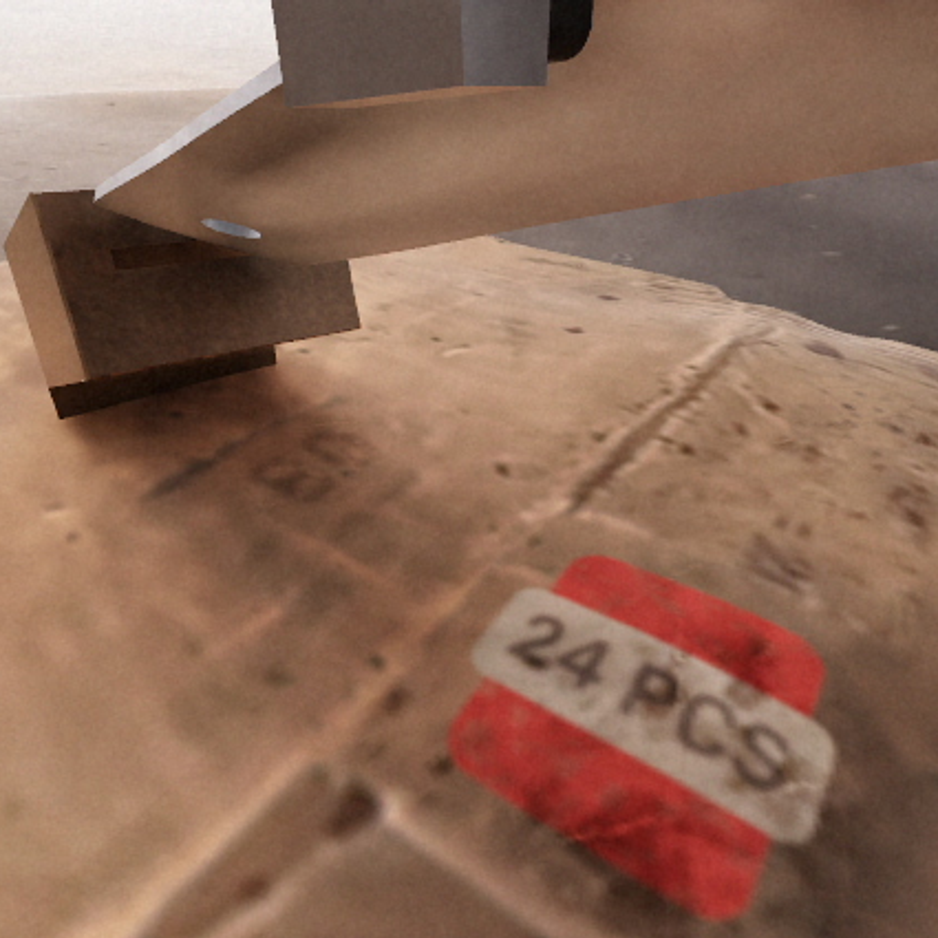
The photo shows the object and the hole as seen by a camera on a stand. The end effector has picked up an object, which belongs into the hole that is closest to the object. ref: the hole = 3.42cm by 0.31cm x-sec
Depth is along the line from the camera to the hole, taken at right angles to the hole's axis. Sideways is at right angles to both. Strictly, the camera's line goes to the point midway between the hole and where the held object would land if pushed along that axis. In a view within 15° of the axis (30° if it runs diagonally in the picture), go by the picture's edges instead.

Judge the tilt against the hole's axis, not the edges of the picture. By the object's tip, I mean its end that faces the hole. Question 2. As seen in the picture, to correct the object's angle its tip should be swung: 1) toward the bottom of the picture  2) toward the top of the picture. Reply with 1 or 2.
1

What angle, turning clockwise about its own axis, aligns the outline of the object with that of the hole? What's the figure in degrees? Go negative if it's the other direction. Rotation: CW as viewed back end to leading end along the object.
-21

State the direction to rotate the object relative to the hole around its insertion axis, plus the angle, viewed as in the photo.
counterclockwise, 21°

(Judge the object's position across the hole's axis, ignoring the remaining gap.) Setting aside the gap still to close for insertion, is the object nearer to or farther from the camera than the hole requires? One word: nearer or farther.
nearer

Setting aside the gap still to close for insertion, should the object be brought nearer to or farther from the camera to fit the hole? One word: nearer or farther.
farther

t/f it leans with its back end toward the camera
true

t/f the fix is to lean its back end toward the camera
false
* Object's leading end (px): [202, 234]
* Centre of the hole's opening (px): [219, 248]
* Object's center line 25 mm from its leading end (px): [262, 214]
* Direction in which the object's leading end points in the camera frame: [-0.55, -0.23, 0.81]
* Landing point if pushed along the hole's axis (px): [195, 238]
